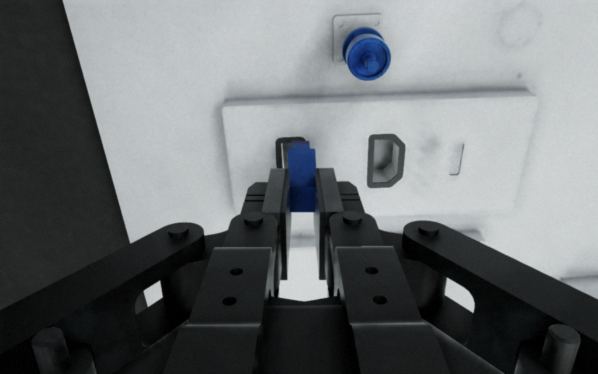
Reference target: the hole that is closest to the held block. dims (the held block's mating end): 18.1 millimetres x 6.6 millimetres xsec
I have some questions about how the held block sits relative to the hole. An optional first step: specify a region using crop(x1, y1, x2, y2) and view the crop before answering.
crop(230, 100, 370, 240)
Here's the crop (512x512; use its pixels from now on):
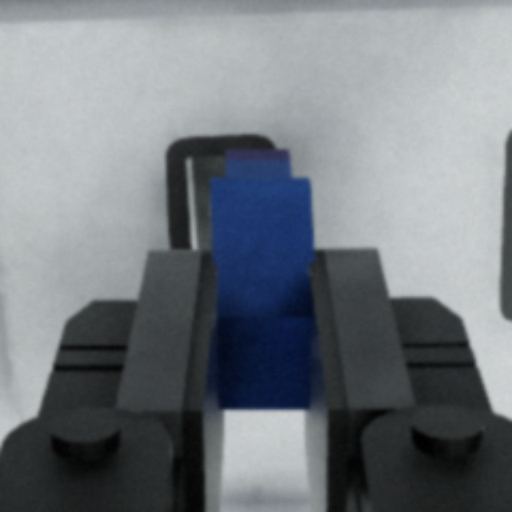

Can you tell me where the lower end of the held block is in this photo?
(257, 227)

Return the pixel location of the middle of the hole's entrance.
(225, 238)

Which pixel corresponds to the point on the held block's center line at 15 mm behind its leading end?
(261, 298)

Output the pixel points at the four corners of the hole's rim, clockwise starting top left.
(184, 156), (257, 154), (264, 316), (195, 319)

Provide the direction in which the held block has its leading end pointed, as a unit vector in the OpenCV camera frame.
[-0.02, -0.50, 0.87]

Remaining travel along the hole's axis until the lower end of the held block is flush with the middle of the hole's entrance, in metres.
0.0055 m

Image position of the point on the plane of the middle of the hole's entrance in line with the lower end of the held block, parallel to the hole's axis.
(256, 204)

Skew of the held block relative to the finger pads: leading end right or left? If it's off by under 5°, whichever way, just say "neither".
neither

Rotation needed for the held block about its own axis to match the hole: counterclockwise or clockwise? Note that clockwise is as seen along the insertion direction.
counterclockwise

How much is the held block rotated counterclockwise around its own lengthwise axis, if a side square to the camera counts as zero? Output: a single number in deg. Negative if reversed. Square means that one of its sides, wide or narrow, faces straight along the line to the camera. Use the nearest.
-2.9

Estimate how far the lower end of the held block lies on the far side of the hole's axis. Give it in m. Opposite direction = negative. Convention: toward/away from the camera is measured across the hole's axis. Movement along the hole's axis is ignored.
-0.0041

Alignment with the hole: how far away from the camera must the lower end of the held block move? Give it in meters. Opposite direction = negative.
0.0041

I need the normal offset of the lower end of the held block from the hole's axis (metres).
0.0053
